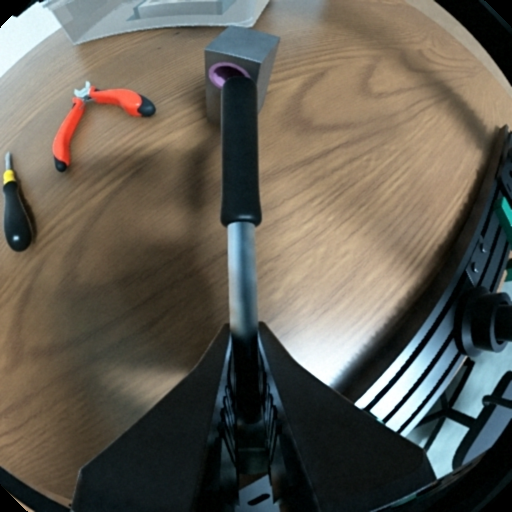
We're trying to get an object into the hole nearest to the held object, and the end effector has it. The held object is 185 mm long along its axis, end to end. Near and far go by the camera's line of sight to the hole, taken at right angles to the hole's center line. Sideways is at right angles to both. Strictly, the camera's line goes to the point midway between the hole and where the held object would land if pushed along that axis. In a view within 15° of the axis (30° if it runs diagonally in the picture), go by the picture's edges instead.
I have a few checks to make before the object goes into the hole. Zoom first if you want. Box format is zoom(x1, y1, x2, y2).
zoom(130, 20, 320, 210)
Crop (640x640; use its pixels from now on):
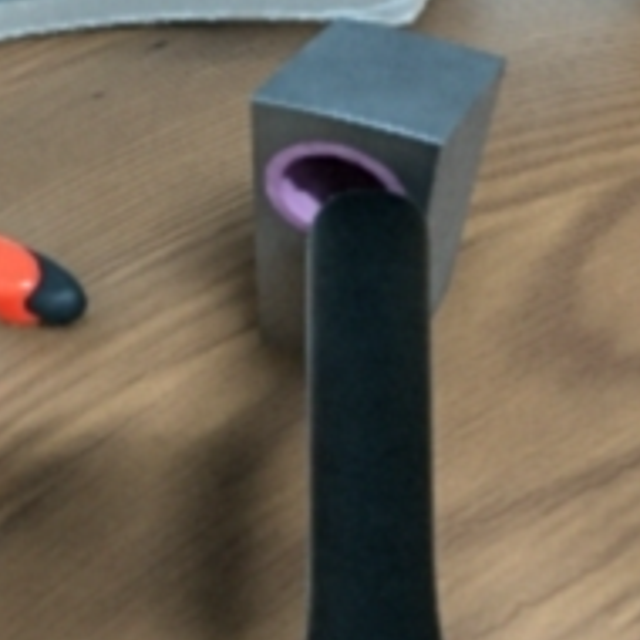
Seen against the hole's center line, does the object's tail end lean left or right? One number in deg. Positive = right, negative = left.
+19
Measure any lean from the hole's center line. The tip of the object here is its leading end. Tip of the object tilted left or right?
Left
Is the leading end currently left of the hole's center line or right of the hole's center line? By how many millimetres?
right, 7 mm
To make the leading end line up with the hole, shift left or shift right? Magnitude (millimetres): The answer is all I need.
left, 7 mm
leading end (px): [369, 216]
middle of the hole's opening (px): [335, 196]
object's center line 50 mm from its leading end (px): [369, 448]
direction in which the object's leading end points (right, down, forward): [-0.03, -0.98, 0.18]
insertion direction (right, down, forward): [0.34, -0.92, 0.18]
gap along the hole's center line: 3 mm
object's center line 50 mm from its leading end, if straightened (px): [230, 435]
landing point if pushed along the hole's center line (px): [377, 205]
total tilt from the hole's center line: 22 deg
